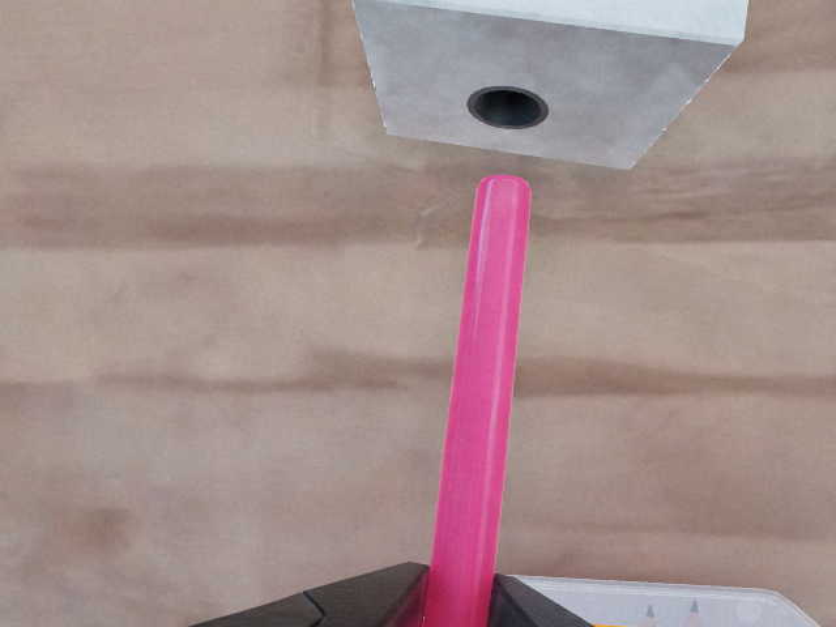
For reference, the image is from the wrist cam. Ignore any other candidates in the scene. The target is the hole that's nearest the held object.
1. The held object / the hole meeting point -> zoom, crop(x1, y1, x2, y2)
crop(290, 0, 760, 470)
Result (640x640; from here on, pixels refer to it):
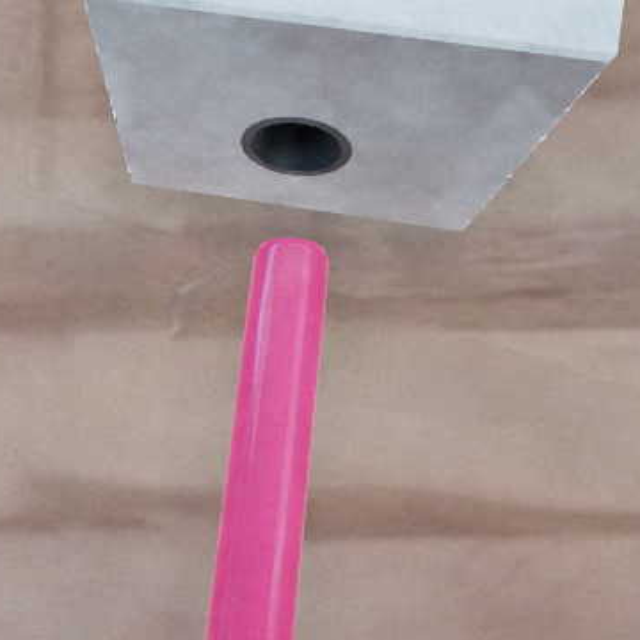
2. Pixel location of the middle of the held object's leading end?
(292,249)
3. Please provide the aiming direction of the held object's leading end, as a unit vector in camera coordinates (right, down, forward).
[0.12, -0.99, 0.10]
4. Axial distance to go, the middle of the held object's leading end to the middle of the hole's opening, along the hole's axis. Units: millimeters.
14.1 mm
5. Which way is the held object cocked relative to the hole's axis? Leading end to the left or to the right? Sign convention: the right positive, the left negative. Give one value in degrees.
-3
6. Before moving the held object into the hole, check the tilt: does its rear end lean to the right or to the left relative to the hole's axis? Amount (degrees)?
Right, 3 degrees
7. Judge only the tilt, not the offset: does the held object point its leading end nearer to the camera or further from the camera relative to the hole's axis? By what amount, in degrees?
Nearer, 1 degree
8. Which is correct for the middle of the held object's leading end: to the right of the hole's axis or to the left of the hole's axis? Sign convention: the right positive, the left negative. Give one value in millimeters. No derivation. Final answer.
1.8
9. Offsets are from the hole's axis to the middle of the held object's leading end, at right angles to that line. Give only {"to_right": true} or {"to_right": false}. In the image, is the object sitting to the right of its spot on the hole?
{"to_right": true}
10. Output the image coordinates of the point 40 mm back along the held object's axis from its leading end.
(257,564)
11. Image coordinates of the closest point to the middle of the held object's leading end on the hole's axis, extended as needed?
(277,250)
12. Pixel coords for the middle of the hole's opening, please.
(295,148)
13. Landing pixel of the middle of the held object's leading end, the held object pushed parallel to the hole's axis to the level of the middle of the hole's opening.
(309,146)
